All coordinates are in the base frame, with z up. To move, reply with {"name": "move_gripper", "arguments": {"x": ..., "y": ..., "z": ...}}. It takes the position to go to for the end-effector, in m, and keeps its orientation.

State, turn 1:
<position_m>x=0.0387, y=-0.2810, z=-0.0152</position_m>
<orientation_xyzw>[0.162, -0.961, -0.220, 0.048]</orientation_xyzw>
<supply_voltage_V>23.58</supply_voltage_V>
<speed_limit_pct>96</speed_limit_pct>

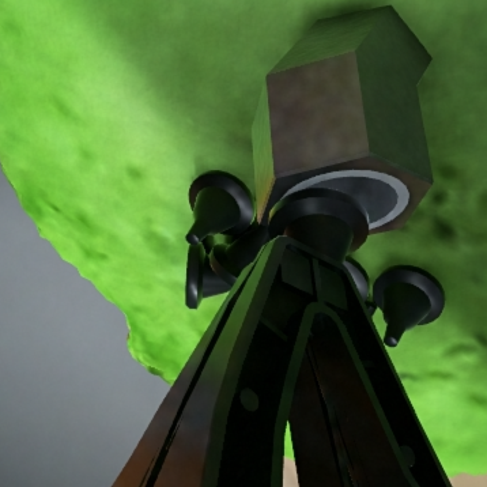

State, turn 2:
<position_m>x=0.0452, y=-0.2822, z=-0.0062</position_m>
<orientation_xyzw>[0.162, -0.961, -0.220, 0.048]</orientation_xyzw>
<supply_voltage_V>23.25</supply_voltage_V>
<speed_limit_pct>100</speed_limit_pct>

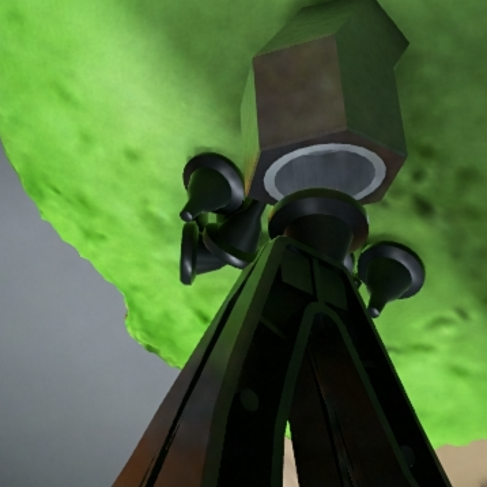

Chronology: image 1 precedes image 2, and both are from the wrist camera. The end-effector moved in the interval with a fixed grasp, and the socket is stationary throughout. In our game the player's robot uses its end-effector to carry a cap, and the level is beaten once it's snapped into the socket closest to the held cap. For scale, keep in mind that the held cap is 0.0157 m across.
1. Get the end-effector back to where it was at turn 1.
{"name": "move_gripper", "arguments": {"x": 0.0387, "y": -0.2810, "z": -0.0152}}

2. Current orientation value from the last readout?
[0.162, -0.961, -0.220, 0.048]

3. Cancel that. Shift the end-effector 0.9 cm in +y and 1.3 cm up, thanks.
{"name": "move_gripper", "arguments": {"x": 0.0452, "y": -0.2732, "z": 0.0068}}
